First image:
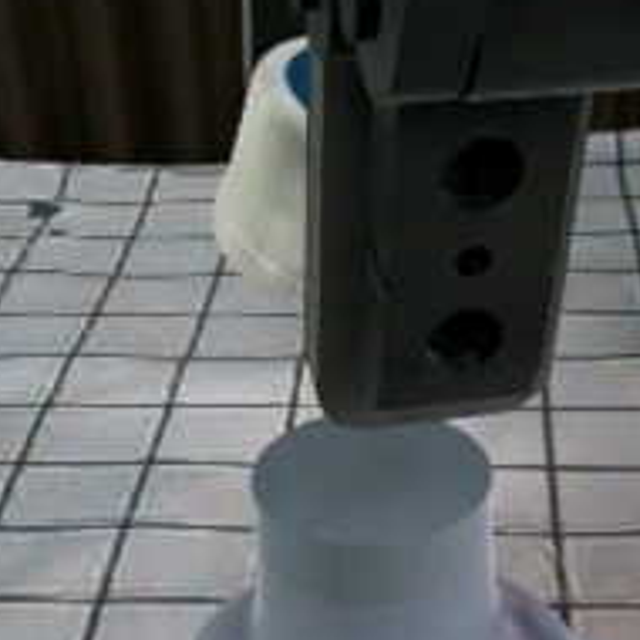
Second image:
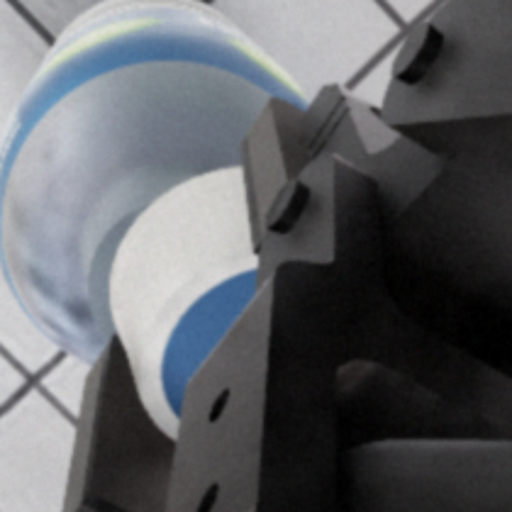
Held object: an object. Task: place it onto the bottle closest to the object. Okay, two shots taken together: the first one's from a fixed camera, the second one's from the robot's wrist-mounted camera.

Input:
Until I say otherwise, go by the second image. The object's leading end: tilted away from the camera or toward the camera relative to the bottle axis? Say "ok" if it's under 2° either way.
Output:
toward
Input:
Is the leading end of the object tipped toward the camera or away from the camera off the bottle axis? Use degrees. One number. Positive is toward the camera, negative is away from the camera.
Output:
18
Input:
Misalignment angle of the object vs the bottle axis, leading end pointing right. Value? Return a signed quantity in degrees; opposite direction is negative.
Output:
-5
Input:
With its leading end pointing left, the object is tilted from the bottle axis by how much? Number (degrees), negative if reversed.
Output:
5
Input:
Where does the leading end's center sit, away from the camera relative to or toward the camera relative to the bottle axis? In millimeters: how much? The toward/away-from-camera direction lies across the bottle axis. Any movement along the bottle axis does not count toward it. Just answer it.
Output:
toward, 5.6 mm
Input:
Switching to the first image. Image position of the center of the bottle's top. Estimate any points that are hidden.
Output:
(371, 472)
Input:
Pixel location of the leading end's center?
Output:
(361, 251)
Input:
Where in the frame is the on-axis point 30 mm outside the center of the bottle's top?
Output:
(360, 206)
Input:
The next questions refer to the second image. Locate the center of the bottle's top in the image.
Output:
(176, 286)
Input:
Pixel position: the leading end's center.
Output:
(234, 278)
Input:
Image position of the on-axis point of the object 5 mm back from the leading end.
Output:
(244, 300)
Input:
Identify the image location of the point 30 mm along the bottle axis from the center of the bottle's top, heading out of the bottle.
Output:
(186, 358)
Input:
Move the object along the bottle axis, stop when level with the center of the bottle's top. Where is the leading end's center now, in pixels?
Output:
(222, 237)
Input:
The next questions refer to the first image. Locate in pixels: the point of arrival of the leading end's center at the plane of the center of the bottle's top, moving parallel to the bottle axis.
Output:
(368, 424)
